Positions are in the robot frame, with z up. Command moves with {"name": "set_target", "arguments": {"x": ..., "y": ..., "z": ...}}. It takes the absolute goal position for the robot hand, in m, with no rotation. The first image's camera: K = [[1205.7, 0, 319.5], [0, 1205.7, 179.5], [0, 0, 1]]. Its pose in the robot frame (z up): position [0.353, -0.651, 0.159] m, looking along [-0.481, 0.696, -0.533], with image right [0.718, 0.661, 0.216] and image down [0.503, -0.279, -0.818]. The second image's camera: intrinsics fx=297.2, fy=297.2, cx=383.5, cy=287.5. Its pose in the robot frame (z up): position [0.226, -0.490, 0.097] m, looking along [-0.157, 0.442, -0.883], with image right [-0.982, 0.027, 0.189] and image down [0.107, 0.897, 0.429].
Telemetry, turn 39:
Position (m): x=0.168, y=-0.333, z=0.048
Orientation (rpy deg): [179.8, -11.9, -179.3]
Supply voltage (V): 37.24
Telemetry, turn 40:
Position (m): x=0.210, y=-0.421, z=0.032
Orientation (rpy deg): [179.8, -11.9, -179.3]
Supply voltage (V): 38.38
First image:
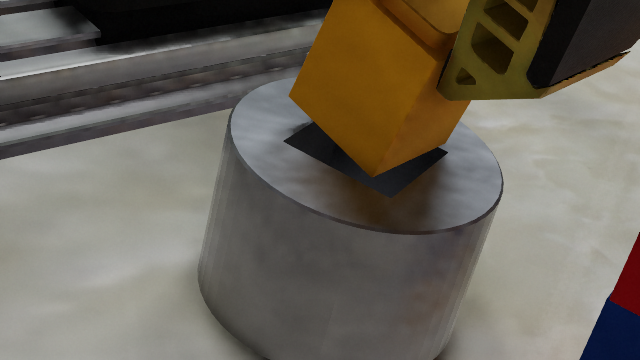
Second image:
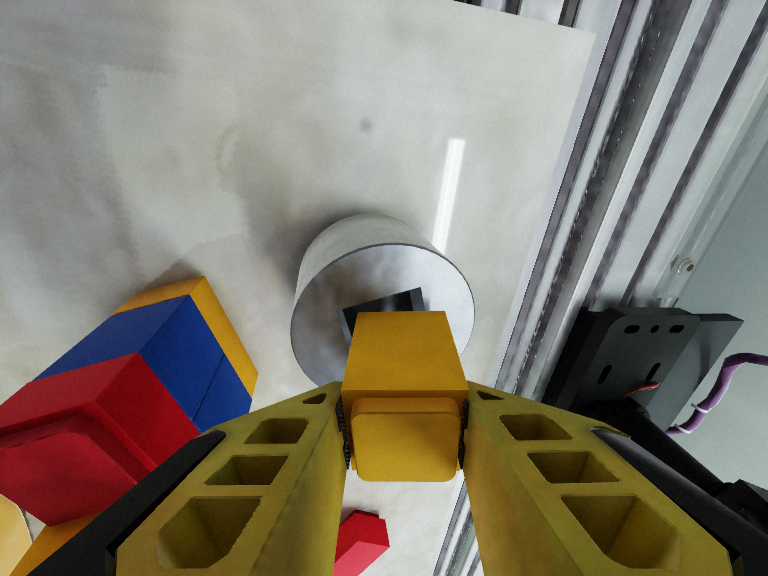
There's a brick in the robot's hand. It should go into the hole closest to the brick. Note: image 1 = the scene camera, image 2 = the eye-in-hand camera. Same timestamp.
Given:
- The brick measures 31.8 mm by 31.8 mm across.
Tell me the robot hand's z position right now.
0.032 m
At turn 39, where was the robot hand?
x=0.168, y=-0.333, z=0.048
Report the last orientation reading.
[179.8, -11.9, -179.3]
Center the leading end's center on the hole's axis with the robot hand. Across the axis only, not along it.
{"name": "set_target", "arguments": {"x": 0.214, "y": -0.425, "z": 0.032}}
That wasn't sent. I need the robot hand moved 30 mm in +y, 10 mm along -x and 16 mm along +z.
{"name": "set_target", "arguments": {"x": 0.200, "y": -0.391, "z": 0.048}}
